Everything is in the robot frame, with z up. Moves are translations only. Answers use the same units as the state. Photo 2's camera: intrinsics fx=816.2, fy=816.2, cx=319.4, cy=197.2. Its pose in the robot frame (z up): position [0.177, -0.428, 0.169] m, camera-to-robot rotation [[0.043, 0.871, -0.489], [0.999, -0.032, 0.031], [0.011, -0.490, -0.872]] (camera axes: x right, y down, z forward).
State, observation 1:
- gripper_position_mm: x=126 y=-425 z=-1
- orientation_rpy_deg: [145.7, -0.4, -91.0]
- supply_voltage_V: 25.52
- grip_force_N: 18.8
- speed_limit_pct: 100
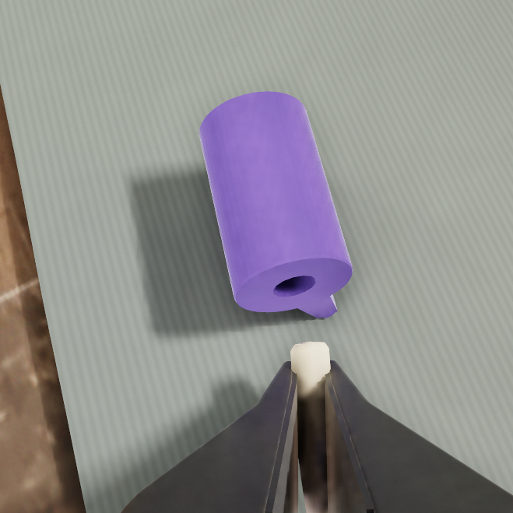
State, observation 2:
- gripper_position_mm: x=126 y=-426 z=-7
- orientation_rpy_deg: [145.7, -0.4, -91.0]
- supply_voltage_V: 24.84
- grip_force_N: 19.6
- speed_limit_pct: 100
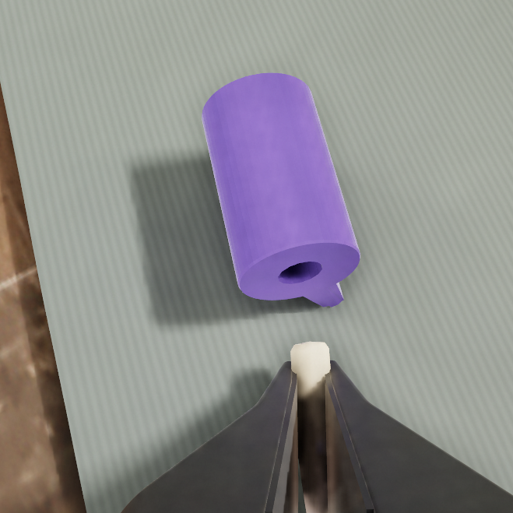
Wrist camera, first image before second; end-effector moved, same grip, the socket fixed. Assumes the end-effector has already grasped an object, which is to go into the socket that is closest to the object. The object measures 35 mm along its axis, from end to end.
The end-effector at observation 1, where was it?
x=126 y=-425 z=-1
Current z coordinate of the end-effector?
-7 mm
